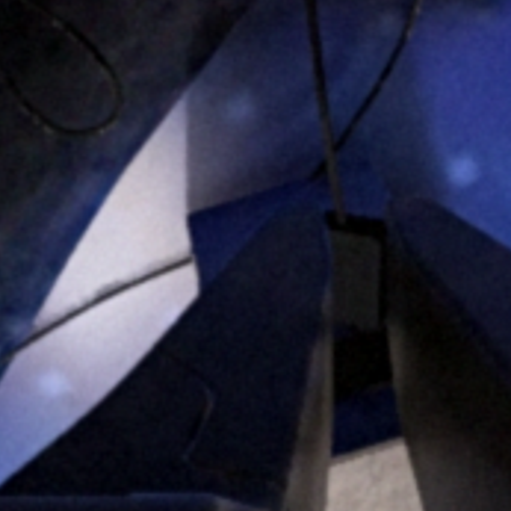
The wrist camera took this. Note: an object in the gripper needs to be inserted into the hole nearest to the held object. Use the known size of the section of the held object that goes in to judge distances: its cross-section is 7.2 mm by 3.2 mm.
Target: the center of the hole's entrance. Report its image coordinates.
(359, 361)
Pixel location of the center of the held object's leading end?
(350, 321)
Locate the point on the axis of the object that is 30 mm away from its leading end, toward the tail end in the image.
(351, 28)
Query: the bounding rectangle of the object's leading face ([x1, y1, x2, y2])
[310, 305, 390, 337]
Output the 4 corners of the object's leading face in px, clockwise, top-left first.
(323, 305), (390, 319), (379, 337), (310, 322)
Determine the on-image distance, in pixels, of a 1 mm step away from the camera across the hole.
5.7
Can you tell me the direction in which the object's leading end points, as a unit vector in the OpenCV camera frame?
[0.04, 0.90, 0.43]
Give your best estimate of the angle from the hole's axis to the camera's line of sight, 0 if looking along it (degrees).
56°
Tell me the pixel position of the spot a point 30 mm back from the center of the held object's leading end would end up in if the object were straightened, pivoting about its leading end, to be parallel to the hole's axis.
(272, 33)
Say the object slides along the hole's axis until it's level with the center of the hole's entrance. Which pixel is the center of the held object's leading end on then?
(360, 359)
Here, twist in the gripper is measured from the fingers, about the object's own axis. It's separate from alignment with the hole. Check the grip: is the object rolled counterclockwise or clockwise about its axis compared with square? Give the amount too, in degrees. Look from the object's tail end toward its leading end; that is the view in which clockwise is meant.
clockwise, 26°
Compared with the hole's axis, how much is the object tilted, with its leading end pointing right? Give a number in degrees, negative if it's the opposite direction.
-13
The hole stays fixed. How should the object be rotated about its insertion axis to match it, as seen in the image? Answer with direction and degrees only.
counterclockwise 33 degrees
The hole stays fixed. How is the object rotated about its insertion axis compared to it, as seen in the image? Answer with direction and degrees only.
clockwise 33 degrees
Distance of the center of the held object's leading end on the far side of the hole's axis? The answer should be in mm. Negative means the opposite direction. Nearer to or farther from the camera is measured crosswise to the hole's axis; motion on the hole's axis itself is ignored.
0.2
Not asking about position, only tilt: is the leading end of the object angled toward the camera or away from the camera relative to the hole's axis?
away
